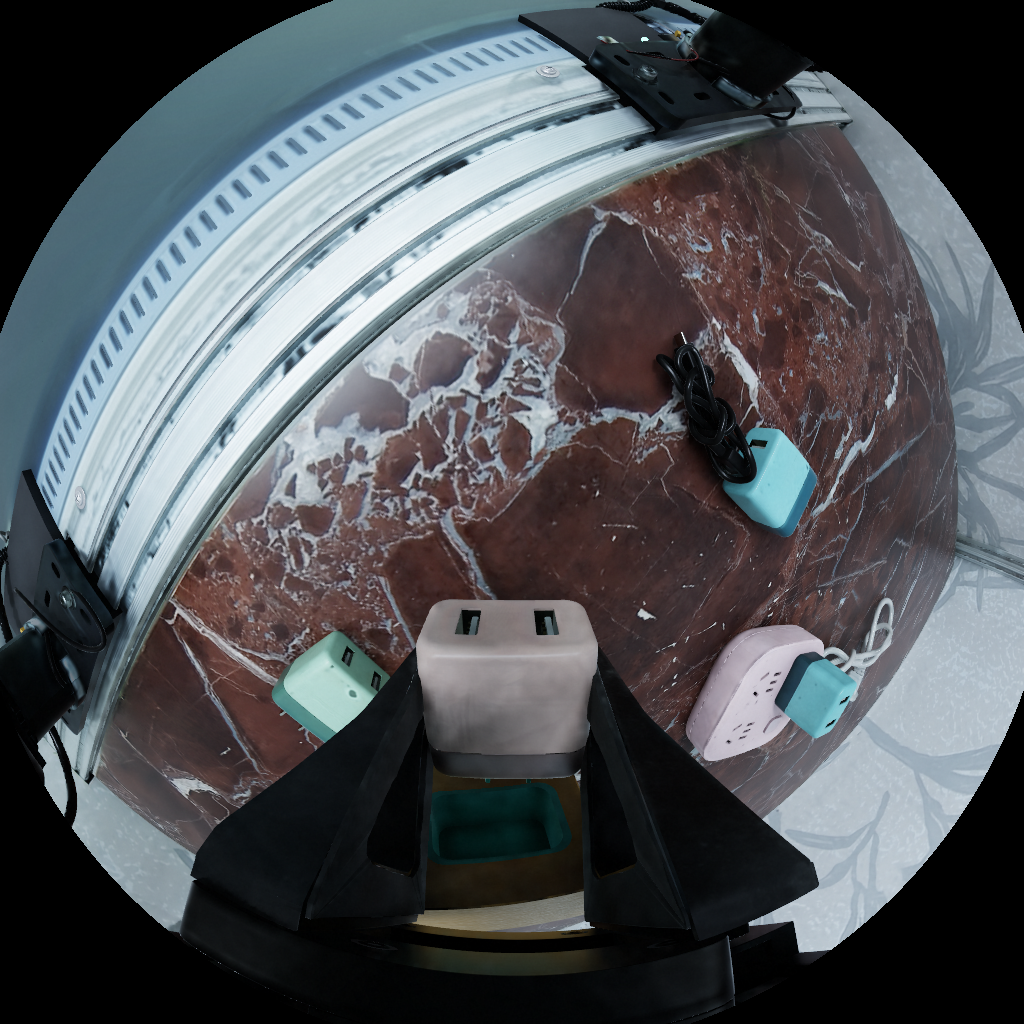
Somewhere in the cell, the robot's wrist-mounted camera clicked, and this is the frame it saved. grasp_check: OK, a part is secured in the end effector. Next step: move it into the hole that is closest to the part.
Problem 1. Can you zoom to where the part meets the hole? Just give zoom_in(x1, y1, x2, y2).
zoom_in(360, 530, 730, 900)
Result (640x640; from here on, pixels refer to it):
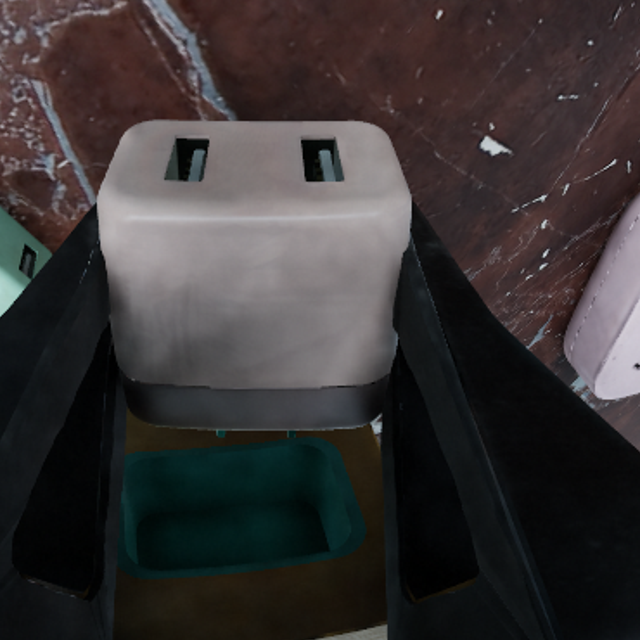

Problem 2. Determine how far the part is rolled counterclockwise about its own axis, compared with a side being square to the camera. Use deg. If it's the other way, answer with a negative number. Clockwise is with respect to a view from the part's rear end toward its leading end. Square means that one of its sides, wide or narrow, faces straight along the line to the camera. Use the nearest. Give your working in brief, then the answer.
Across its leading end, its midline runs from (218, 427) to (294, 428)
Square to the camera, that would run from (218, 428) to (294, 427)
So it's rolled about 1° clockwise
Final answer: -1

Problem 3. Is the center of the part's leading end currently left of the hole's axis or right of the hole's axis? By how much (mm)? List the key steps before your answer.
Leading end at (256, 428), hole at (233, 505)
Gap along the axis ≈ 18.5 mm
Pushed straight in, it lands at (254, 477)
Its miss has a component of 20.9 px right
Scale that way ≈ 5.06 px/mm
Offset = 20.9 / 5.06 = 4.1 mm
Final answer: Right, 4.1 mm

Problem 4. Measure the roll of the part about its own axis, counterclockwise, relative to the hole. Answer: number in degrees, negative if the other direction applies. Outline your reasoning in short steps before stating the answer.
Across its leading end, its midline runs from (218, 427) to (294, 428)
Matched to the hole, that would run from (218, 432) to (294, 423)
So it's rolled about 10° clockwise
Final answer: -10

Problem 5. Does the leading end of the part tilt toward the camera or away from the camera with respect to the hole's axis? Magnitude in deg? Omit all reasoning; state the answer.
0 degrees

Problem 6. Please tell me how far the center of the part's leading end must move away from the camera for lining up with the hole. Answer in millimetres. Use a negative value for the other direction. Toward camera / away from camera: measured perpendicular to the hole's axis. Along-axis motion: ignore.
-7.4

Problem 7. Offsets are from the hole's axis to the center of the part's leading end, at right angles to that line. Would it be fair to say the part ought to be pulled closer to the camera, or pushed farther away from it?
pulled

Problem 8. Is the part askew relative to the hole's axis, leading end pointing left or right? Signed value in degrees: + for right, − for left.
1

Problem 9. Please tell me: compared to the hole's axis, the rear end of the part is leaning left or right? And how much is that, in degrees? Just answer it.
Left, 1 degree

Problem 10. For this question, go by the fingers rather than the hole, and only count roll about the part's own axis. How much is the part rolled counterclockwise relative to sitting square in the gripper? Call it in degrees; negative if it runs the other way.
1
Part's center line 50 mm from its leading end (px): (255, 223)
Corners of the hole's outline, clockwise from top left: (122, 458), (322, 440), (358, 545), (126, 572)
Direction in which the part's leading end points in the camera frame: [0.00, 0.97, 0.23]
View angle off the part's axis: 36 degrees
